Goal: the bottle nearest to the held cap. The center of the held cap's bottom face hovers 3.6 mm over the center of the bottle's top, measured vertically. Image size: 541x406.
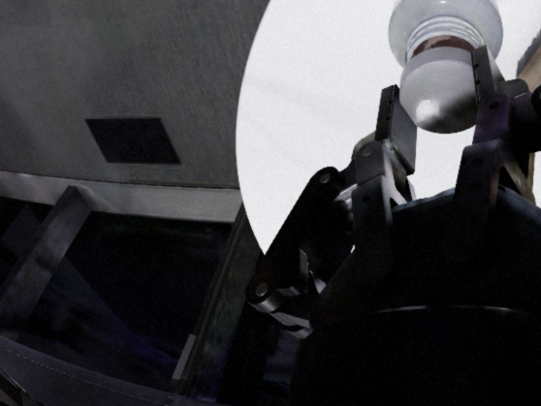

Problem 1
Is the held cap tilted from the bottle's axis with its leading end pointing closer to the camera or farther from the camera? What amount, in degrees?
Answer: 1° closer
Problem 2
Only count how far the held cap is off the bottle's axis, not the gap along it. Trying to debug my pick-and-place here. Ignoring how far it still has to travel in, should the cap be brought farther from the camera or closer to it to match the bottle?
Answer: Closer
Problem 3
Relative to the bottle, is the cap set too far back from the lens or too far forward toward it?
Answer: Too far back from the lens, 8 mm.
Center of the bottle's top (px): [445, 66]
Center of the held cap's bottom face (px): [445, 84]
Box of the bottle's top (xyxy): [405, 31, 485, 98]
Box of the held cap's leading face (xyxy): [400, 46, 490, 119]
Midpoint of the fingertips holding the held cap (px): [443, 83]
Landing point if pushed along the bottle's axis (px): [445, 80]
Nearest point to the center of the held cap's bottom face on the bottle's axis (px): [445, 70]
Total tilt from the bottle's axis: 2°
